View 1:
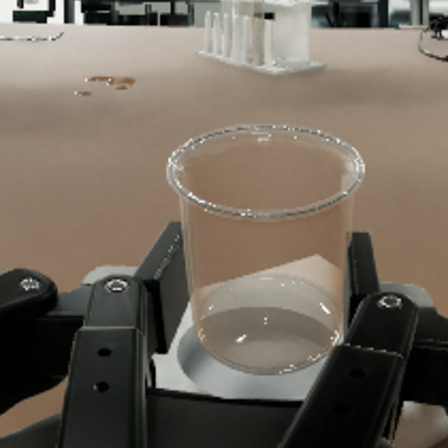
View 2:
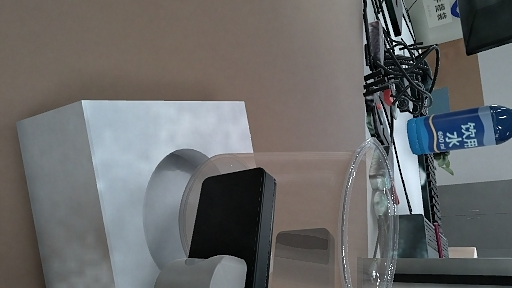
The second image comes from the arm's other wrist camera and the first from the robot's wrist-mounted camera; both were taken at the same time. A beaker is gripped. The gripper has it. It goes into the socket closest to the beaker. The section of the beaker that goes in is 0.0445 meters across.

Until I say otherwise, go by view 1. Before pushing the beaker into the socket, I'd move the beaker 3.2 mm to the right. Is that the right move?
No. That move goes the wrong way. Swing the beaker's rear end 8° away from the viewer, pivoting on its leading end. Shift the beaker 3.2 mm to the left. Then slide it straight in.
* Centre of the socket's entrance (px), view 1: x=258, y=349
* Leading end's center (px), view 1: x=269, y=328
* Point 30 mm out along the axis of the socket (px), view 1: x=256, y=270
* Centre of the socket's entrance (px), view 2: x=193, y=214
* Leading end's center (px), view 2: x=216, y=214
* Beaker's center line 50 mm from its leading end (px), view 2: x=347, y=226
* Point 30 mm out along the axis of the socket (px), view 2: x=263, y=209
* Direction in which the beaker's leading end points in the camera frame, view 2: [-0.83, 0.03, 0.56]
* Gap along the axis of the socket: 8.2 mm
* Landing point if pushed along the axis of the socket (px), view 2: x=199, y=215
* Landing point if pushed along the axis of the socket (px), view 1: x=269, y=348
